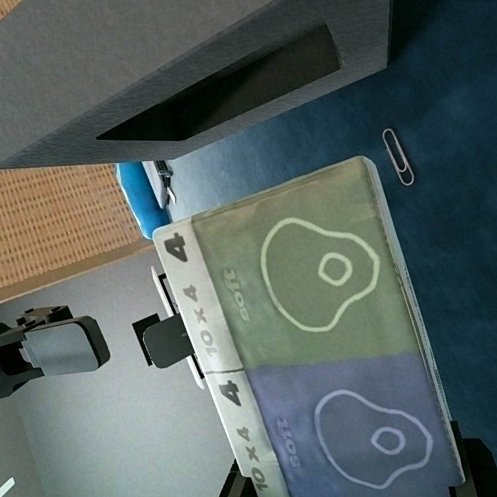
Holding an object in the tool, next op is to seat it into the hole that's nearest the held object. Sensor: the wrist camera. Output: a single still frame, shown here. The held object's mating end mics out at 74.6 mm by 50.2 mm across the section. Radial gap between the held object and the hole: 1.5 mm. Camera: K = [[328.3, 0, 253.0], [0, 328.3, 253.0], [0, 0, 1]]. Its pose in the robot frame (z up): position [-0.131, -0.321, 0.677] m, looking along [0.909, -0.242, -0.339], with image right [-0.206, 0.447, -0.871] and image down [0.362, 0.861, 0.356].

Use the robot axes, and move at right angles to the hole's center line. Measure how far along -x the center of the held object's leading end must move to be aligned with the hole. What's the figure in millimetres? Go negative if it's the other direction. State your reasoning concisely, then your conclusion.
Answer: Move right ≈ -3.3 mm, along [-0.38, 0.18, -0.91]
Move farther from the camera ≈ 0.2 mm, along [0.82, -0.39, -0.42]
x: -3.3 × -0.38 + 0.2 × 0.82 = 1.4 mm
Answer: -1.4
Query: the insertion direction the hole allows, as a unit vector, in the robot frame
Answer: [-0.43, -0.90, 0.00]
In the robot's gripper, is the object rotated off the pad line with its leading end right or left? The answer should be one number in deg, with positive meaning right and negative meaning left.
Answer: 0
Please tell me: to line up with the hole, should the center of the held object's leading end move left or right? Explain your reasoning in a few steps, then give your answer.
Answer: Leading end at (265, 191), hole at (226, 100)
Gap along the axis ≈ 33.6 mm
Pushed straight in, it lands at (235, 97)
Its miss has a component of 9.6 px right
Scale that way ≈ 2.9 px/mm
Offset = 9.6 / 2.9 = 3.3 mm
Answer: Left
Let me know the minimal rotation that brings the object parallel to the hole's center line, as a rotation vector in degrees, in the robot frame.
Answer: [-1, 0, -3]
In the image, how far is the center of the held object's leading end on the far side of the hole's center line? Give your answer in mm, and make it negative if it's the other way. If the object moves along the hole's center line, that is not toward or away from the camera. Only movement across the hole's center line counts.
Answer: -0.2
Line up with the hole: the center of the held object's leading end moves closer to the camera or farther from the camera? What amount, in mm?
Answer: Farther, 0.2 mm
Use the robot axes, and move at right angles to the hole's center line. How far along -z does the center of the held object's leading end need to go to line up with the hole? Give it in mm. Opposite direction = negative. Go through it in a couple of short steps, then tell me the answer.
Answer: Move right ≈ -3.3 mm, along [-0.38, 0.18, -0.91]
Move farther from the camera ≈ 0.2 mm, along [0.82, -0.39, -0.42]
z: -3.3 × -0.91 + 0.2 × -0.42 = 2.9 mm
Answer: -2.9
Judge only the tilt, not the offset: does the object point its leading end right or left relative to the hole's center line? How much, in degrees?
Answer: Left, 1°
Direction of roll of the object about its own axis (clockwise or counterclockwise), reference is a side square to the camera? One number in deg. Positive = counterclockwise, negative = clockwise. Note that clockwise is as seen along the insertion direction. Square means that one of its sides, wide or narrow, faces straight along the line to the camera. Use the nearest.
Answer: 20
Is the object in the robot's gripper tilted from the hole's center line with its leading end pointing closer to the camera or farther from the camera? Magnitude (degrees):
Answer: Farther, 3°
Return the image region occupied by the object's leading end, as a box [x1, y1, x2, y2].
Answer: [148, 150, 371, 230]
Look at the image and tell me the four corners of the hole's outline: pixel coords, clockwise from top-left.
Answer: (89, 139), (322, 14), (346, 66), (180, 142)
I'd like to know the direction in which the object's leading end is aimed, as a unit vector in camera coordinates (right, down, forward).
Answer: [-0.32, -0.94, -0.12]
